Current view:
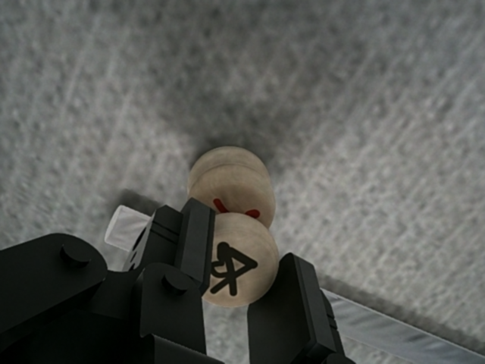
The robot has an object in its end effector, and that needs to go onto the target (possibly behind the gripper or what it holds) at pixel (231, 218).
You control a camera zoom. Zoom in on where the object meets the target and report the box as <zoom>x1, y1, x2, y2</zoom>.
<zoom>140, 160, 290, 310</zoom>
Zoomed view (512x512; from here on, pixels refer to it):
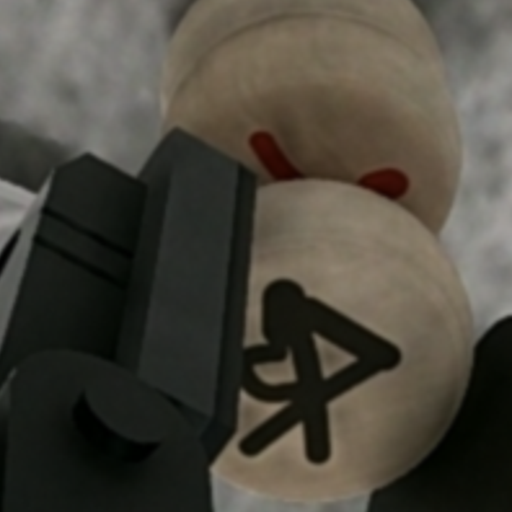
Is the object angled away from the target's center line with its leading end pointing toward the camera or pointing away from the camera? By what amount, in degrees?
Away, 11.3 deg
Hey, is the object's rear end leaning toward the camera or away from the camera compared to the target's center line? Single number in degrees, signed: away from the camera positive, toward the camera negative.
-11.3
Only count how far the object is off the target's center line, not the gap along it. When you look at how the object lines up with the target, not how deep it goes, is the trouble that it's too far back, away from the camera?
Yes
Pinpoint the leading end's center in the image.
(309, 304)
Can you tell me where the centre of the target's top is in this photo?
(312, 198)
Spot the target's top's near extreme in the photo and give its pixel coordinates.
(309, 79)
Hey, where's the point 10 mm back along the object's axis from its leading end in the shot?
(310, 371)
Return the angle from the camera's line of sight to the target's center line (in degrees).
38.4 deg
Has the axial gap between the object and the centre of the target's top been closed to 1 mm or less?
No
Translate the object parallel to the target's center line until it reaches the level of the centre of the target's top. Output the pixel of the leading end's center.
(308, 249)
